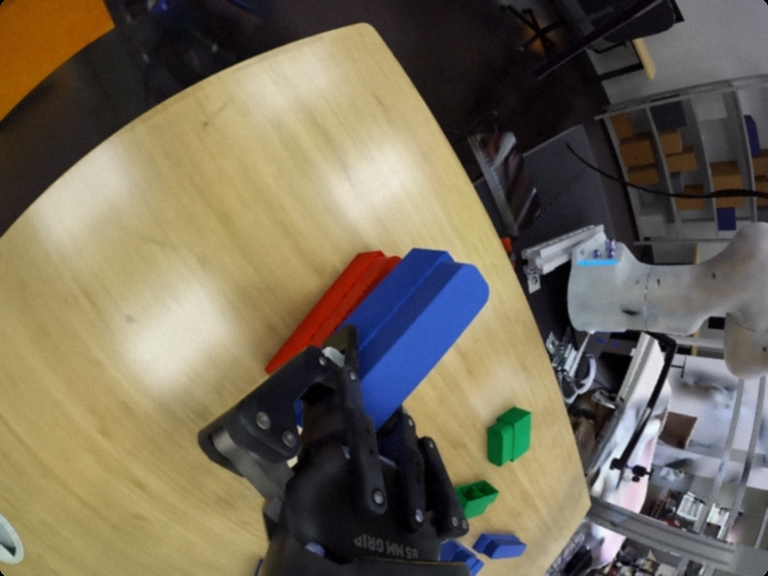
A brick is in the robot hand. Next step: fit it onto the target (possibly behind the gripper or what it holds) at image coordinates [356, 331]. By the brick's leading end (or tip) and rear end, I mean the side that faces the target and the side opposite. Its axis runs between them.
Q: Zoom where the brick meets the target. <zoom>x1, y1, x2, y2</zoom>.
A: <zoom>260, 180, 580, 500</zoom>
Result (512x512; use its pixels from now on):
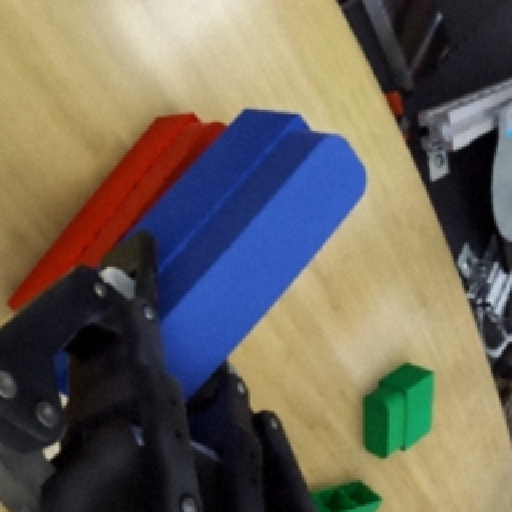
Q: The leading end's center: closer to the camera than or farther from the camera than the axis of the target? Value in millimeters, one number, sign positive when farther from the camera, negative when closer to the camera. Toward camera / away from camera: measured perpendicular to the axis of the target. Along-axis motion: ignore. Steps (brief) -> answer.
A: Leading end at [165, 244], target at [154, 241]
Gap along the axis ≈ 10.9 mm
Pushed straight on, it lands at [153, 240]
Its miss has a component of 0.6 px closer to the camera
Scale that way ≈ 2.11 px/mm
Offset = 0.6 / 2.11 = 0.3 mm
So: -0.3
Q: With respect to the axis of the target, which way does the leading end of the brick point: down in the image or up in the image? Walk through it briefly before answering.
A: Leading end at [165, 244]
50 mm back along its center line: [223, 287]
If it were straight, that would be at [237, 267]
The difference has a component of 22.9 px down in the image
At about 3.1 px/mm, that's 22.9 / 3.1 = 7.4 mm
Its rear end leans asin(7.4 / 50) = 9° that way, so its leading end points up in the image
So: Up
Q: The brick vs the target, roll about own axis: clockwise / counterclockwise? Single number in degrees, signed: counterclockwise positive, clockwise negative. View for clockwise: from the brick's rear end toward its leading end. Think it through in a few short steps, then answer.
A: Across its leading end, its midline runs from [60, 357] to [266, 133]
Matched to the target, that would run from [63, 360] to [264, 131]
So it's rolled about 1° clockwise
So: -1
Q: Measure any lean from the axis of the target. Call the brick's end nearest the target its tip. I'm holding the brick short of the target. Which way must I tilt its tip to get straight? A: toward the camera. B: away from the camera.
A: A
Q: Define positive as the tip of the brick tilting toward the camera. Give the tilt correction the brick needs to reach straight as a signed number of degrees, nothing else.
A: 3
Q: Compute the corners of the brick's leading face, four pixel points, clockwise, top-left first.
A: [245, 107], [286, 159], [88, 377], [32, 336]
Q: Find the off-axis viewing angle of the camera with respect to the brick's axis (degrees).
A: 27°
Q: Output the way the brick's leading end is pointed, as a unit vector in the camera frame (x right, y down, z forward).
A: [-0.42, -0.15, 0.89]
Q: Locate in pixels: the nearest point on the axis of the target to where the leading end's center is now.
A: [166, 245]
